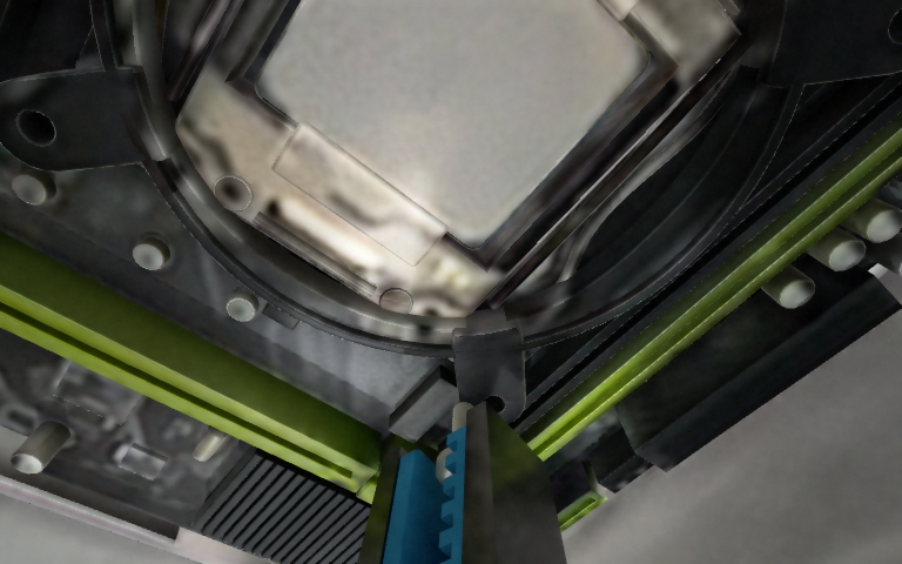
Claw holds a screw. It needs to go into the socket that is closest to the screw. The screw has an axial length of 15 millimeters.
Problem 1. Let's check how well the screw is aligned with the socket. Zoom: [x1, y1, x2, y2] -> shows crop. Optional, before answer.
[400, 350, 530, 480]
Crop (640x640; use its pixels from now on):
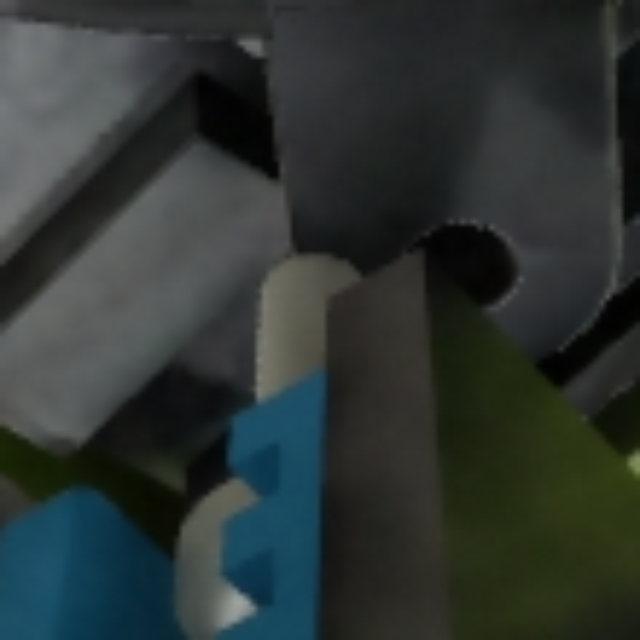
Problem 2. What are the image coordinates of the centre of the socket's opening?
(459, 271)
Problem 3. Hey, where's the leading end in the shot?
(315, 287)
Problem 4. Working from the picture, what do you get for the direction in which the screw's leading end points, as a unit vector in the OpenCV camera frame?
[0.04, -0.49, 0.87]
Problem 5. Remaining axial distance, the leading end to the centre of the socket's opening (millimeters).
0 mm
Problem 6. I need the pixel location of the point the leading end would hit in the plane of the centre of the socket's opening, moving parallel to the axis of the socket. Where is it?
(314, 278)
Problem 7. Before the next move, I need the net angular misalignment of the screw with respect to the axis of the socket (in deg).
5
